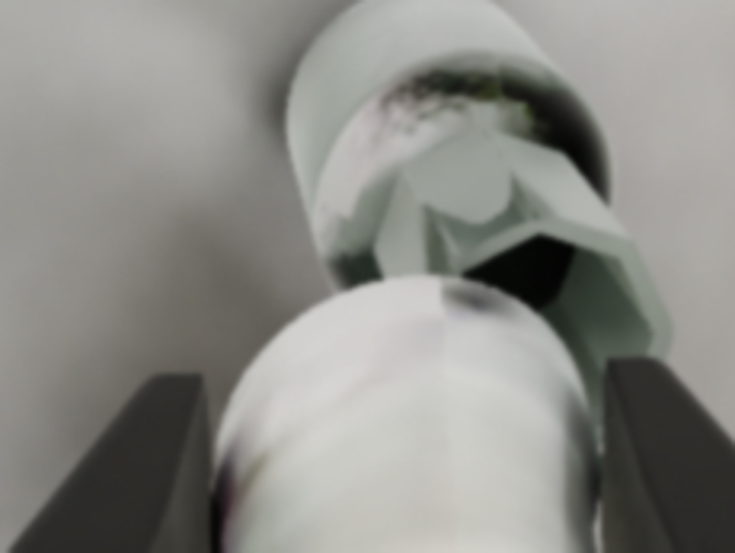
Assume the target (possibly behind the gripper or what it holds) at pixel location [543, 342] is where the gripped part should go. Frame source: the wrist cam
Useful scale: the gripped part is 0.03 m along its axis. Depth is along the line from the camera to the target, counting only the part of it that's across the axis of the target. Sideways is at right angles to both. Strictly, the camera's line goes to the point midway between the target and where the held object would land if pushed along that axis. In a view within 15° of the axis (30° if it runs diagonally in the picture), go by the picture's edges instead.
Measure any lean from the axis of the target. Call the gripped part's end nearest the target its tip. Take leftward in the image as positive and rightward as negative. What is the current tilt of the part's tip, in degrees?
-7°

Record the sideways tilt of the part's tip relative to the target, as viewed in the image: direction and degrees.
Right, 7°

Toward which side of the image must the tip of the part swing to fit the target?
Left

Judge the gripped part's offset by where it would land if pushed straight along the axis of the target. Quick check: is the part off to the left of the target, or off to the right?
It's off to the left.

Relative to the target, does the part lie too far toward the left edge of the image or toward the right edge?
It lies too far toward the left edge.

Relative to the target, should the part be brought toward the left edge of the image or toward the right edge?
It should be brought toward the right edge.

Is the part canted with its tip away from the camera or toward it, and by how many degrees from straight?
Tip toward the camera, 3°

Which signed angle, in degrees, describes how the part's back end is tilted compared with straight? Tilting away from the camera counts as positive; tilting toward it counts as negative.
+3°
